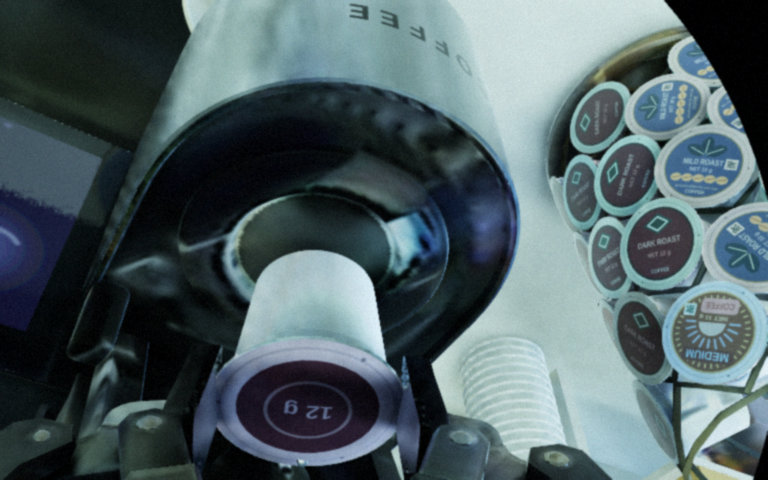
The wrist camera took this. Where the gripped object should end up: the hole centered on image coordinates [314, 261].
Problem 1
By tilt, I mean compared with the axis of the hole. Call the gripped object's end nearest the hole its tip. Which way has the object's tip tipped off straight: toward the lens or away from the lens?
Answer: Away from the lens, by 4.4°.
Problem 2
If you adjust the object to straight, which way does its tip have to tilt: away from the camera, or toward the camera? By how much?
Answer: Toward the camera, 4.4 degrees
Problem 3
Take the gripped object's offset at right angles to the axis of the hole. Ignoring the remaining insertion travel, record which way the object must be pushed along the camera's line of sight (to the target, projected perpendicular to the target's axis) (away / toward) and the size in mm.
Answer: Toward, 4.4 mm
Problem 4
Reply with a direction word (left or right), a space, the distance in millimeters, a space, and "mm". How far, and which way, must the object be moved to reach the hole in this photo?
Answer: left 0.7 mm
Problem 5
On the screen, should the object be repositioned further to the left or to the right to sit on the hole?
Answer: It should be repositioned further to the left.
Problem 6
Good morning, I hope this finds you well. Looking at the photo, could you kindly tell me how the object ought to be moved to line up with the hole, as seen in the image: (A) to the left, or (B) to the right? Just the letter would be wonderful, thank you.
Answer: A
